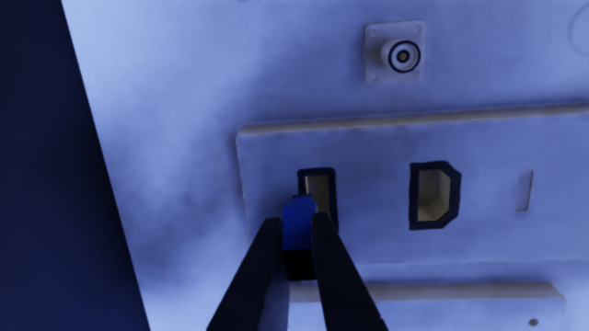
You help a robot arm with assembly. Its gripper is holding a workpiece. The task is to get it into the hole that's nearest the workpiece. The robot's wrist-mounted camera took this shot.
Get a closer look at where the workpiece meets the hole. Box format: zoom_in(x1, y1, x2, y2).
zoom_in(220, 170, 370, 320)
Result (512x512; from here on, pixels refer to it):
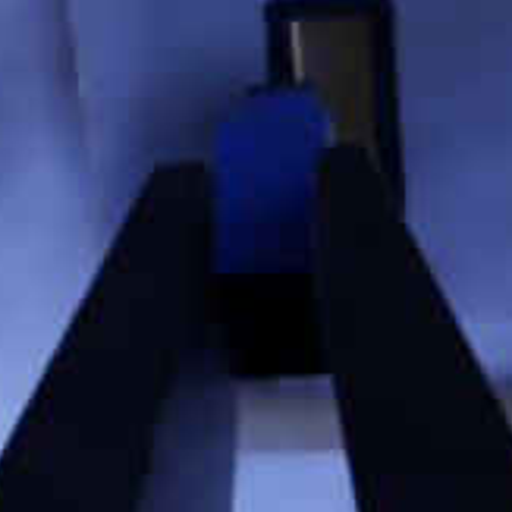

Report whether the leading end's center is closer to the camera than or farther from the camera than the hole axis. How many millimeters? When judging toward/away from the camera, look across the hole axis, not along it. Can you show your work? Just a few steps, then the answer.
Leading end at [294, 169], hole at [335, 111]
Gap along the axis ≈ 3.2 mm
Pushed straight in, it lands at [295, 153]
Its miss has a component of 45.0 px farther from the camera
Scale that way ≈ 9.22 px/mm
Offset = 45.0 / 9.22 = 4.9 mm
Answer: 4.9 mm farther

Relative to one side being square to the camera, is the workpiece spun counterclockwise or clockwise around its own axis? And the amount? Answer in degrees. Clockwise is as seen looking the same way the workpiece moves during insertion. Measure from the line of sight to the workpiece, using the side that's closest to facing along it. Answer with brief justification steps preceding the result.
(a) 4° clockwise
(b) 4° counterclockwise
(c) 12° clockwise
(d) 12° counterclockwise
Across its leading end, its midline runs from [260, 172] to [328, 166]
Square to the camera, that would run from [259, 166] to [328, 173]
So it's rolled about 12° counterclockwise
Answer: d
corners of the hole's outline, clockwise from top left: [289, 20], [368, 16], [379, 198], [303, 201]
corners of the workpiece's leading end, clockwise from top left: [246, 85], [316, 78], [340, 250], [273, 256]
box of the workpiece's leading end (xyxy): [246, 78, 340, 256]
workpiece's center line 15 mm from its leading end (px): [286, 251]
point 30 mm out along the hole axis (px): [329, 287]
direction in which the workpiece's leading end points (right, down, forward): [0.07, -0.33, 0.94]
